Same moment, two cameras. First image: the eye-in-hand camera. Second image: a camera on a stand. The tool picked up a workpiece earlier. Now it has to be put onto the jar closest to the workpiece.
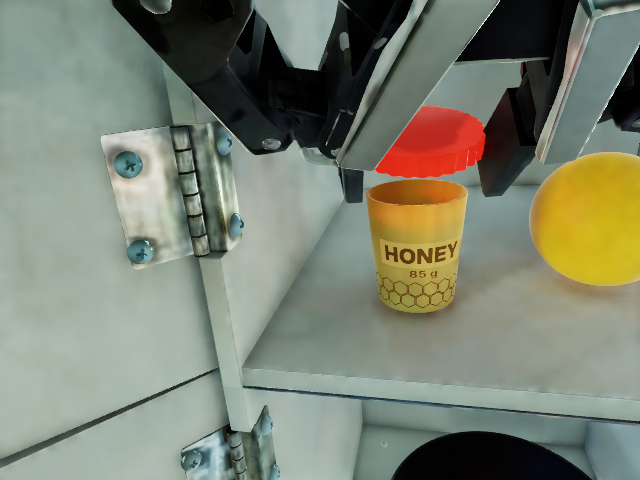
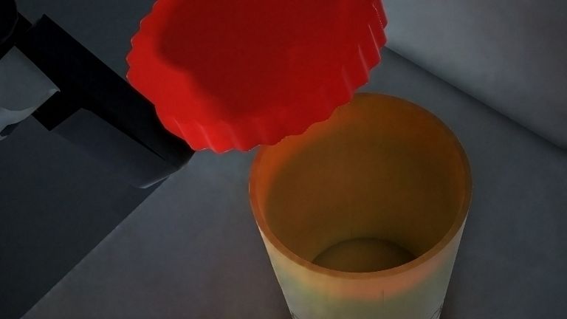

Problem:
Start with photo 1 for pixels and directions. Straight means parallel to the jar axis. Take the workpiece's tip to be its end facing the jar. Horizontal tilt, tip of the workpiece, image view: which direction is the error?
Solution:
Left
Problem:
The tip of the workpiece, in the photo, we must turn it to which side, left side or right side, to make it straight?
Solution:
right
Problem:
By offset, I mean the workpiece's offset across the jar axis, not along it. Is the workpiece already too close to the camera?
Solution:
Yes
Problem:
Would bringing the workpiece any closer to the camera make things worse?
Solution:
Yes
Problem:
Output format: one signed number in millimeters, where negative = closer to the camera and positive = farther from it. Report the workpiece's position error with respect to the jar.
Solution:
-22.7
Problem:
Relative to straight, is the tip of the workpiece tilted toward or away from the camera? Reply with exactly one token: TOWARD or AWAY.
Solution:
AWAY
